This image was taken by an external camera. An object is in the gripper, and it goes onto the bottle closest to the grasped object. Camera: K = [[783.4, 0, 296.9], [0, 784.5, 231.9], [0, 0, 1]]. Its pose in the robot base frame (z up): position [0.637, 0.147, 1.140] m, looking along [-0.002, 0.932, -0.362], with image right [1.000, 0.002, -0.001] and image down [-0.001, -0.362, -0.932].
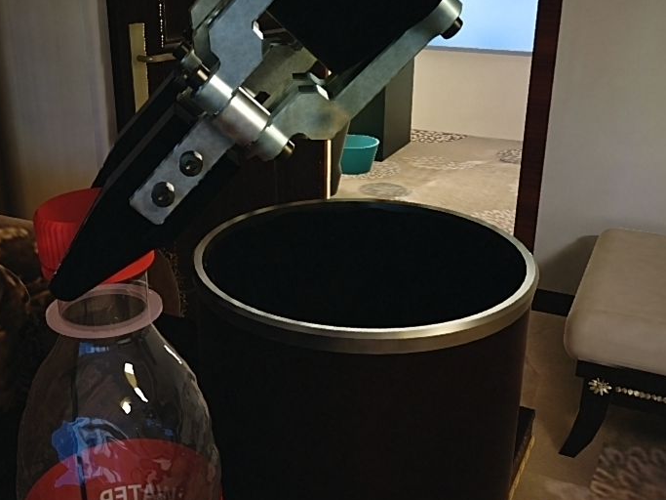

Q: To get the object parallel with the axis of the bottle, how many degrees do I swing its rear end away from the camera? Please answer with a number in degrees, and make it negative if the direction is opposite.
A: 0

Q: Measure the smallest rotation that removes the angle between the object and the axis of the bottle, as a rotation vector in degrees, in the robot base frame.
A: [-1, 3, 0]

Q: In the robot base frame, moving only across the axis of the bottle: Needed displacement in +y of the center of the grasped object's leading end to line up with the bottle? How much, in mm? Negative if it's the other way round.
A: -0.4

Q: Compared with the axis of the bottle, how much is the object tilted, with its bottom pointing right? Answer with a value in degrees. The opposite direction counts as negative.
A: 3

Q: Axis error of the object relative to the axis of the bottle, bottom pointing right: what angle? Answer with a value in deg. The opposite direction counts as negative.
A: 3

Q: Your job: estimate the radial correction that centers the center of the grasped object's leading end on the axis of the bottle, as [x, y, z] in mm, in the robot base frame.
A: [0.4, -0.4, 0.0]
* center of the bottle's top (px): (104, 306)
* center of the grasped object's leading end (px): (99, 262)
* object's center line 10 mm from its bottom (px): (93, 229)
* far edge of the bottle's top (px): (102, 282)
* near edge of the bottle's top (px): (107, 332)
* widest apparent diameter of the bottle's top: 117 px
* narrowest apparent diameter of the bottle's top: 49 px
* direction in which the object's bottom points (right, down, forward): [0.06, 0.92, 0.38]
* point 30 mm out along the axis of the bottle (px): (94, 206)
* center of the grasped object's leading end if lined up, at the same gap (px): (100, 263)
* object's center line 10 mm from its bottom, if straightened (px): (95, 229)
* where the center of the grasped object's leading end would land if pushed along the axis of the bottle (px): (103, 305)
